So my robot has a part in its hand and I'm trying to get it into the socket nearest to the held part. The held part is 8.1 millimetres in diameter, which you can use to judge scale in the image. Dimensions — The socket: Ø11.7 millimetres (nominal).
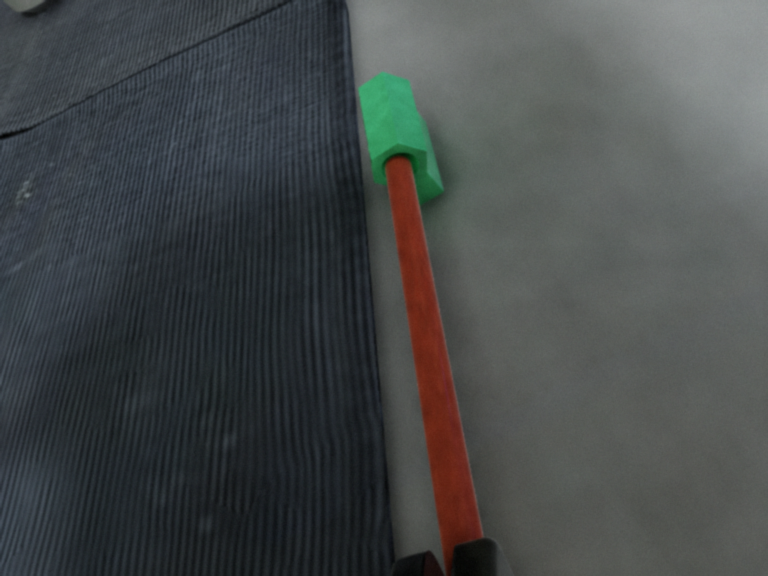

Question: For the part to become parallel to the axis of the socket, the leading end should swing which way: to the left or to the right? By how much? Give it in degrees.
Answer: 1° left
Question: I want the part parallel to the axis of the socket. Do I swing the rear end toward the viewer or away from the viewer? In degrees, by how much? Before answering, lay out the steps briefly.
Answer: If it were straight, the part would be seen about 44° from end-on
It's seen about 39° from end-on
Its rear end leans 44 - 39 = 5° toward the viewer, so its leading end points away from the viewer
Answer: 5° away
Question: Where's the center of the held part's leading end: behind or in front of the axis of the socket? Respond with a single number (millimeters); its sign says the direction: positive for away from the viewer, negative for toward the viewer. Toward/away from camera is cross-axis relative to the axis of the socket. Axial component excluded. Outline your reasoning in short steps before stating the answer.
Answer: Leading end at (397,165), socket at (400,167)
Gap along the axis ≈ 1.1 mm
Pushed straight in, it lands at (397,163)
Its miss has a component of 4.6 px toward the viewer
Scale that way ≈ 2.4 px/mm
Offset = 4.6 / 2.4 = 1.9 mm
Answer: -1.9
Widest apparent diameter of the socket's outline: 38 px
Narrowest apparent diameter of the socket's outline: 28 px
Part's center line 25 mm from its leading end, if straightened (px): (411,226)
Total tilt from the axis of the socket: 5°
